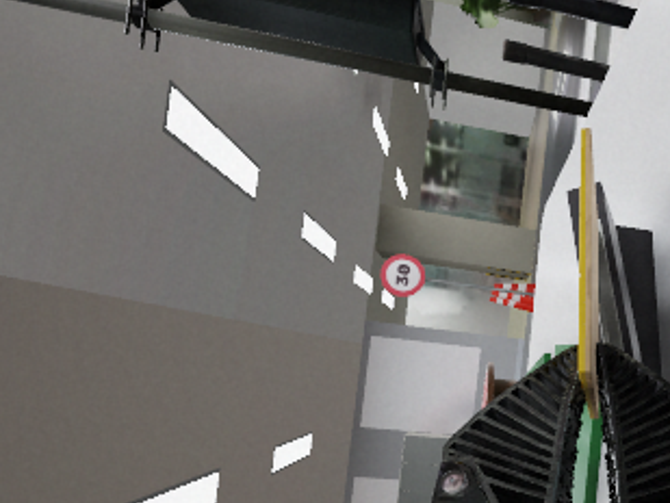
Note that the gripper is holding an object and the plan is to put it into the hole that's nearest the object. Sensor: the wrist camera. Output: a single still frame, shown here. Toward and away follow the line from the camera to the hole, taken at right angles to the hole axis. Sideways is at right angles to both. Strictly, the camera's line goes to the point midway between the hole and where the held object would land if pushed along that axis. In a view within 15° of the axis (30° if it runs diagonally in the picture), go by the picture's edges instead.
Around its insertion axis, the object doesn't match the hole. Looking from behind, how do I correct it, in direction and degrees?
Counter-clockwise by 8.5°

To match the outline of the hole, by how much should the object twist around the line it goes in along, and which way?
Anticlockwise, 8.5°.

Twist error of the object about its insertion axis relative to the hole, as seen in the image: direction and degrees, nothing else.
clockwise 8.5°

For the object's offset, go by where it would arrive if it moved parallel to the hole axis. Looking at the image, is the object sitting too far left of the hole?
Yes

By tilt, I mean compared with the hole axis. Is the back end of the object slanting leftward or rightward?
It slants rightward.

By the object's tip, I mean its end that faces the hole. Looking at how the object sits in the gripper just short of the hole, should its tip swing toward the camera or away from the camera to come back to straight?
Its tip should swing 4.8° toward the camera.
